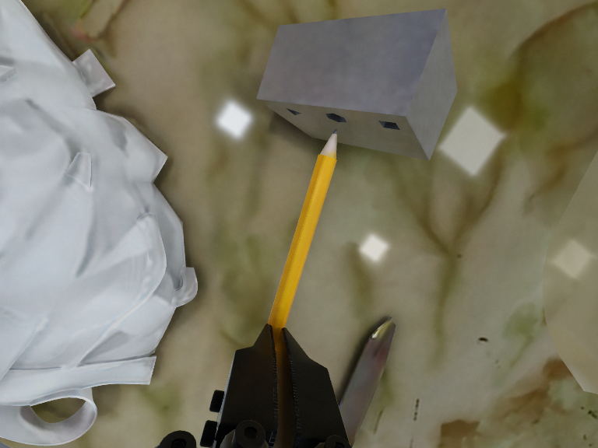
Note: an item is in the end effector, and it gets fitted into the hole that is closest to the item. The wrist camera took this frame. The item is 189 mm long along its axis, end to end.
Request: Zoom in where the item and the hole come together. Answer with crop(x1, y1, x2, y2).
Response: crop(250, 100, 380, 230)
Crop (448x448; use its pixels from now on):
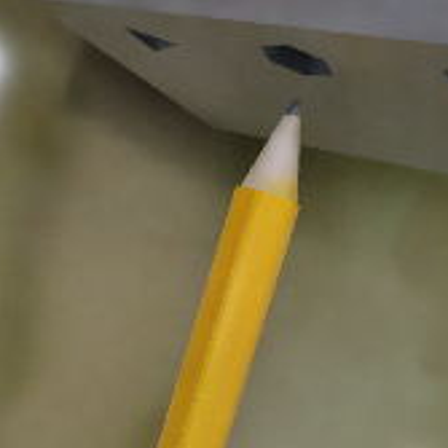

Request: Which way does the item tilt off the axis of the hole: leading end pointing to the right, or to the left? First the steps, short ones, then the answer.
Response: Leading end at [297, 100]
30 mm back along its center line: [220, 350]
If it were straight, that would be at [211, 347]
The difference has a component of 10.2 px to the right
At about 8.4 px/mm, that's 10.2 / 8.4 = 1.2 mm
Its back end leans asin(1.2 / 30) = 2° that way, so its leading end points to the left
So: left

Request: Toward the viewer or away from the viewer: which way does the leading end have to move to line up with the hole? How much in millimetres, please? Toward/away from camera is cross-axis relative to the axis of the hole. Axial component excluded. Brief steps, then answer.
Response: Leading end at [297, 100], hole at [296, 61]
Gap along the axis ≈ 4.3 mm
Pushed straight in, it lands at [310, 63]
Its miss has a component of 2.1 px toward the viewer
Scale that way ≈ 2.63 px/mm
Offset = 2.1 / 2.63 = 0.8 mm
So: away, 0.8 mm
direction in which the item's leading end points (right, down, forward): [0.29, -0.95, -0.14]
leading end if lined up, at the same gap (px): [284, 97]
